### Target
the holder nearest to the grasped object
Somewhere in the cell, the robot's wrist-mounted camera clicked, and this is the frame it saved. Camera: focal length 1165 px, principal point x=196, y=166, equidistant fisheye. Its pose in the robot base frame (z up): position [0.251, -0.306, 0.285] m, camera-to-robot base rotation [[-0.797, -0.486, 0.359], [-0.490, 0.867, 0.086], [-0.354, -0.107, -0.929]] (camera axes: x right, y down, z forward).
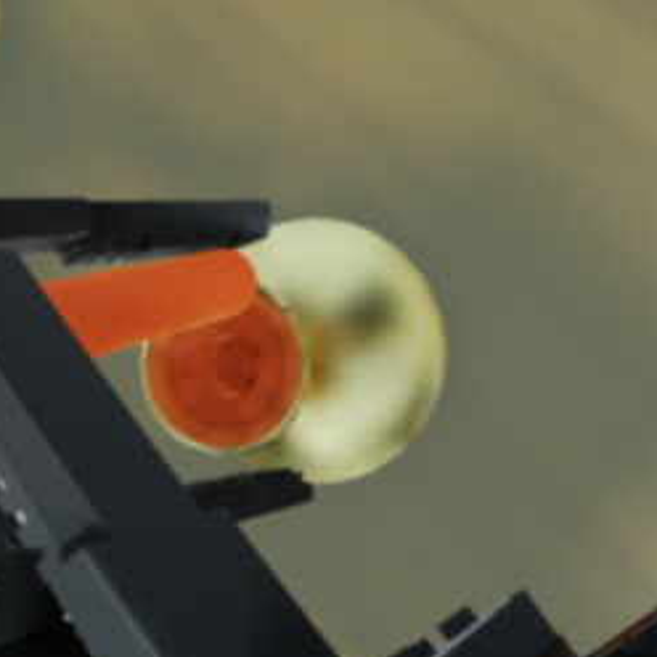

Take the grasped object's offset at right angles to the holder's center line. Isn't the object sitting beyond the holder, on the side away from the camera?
No

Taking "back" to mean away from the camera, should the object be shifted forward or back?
back

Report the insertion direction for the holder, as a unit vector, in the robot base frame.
[0.00, 0.00, -1.00]

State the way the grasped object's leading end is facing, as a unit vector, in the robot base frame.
[-0.03, -0.16, -0.99]

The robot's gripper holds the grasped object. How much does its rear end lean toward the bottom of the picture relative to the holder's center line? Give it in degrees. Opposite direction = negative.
6

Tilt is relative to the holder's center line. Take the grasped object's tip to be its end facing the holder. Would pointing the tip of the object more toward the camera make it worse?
Yes

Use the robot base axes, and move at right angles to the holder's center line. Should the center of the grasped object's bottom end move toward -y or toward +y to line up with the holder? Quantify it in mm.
19 mm +y

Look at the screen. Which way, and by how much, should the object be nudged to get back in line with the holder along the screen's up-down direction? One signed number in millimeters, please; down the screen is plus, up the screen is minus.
+15 mm

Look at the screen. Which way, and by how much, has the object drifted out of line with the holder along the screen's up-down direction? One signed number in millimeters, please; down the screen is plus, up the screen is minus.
-15 mm

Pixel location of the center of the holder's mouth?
x=221, y=366

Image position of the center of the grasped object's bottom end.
x=228, y=281

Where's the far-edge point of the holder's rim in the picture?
x=148, y=370

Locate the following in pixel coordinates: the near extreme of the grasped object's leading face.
x=259, y=279

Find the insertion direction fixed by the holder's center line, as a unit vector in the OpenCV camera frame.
[0.35, 0.11, 0.93]

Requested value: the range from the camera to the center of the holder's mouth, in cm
22.7 cm

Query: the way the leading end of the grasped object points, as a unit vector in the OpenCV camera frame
[0.45, -0.02, 0.89]

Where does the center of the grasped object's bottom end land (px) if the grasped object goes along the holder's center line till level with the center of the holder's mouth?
x=270, y=283
